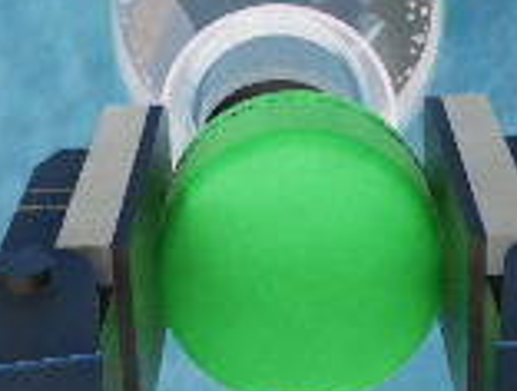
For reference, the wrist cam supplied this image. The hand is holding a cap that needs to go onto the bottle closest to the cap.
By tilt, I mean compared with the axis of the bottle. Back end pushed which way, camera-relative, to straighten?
Away from the camera.
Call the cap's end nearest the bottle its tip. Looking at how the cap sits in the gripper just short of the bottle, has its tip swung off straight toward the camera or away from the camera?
Its tip has swung 3° away from the camera.
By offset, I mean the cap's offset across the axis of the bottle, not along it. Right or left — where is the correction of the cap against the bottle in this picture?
Left
